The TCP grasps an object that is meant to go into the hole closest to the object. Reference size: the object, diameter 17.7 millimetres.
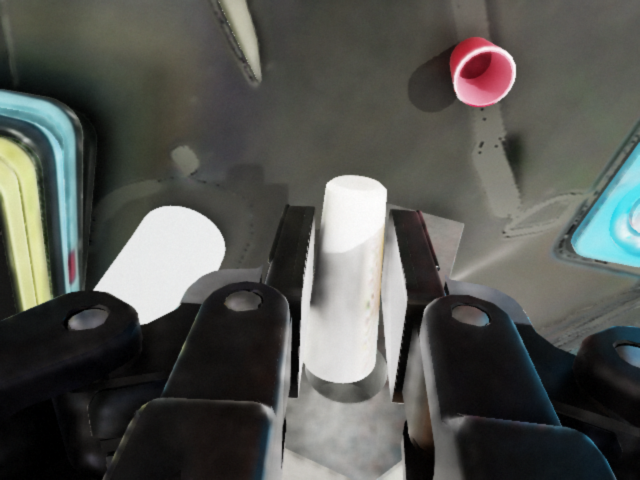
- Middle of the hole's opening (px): (346, 367)
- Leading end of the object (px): (338, 358)
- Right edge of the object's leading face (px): (375, 363)
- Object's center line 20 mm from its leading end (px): (346, 287)
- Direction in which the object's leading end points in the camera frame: [-0.07, 0.90, 0.42]
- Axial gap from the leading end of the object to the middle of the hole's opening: 6 mm
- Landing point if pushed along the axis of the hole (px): (337, 373)

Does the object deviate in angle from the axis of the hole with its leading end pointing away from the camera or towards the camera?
Towards

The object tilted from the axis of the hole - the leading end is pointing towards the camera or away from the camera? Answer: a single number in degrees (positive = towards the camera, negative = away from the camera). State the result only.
11.6

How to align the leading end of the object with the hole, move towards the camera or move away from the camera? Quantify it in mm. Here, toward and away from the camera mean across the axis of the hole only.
2 mm away

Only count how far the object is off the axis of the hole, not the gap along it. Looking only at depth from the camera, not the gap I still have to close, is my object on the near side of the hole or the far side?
It's on the near side.
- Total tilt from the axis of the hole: 11.6°
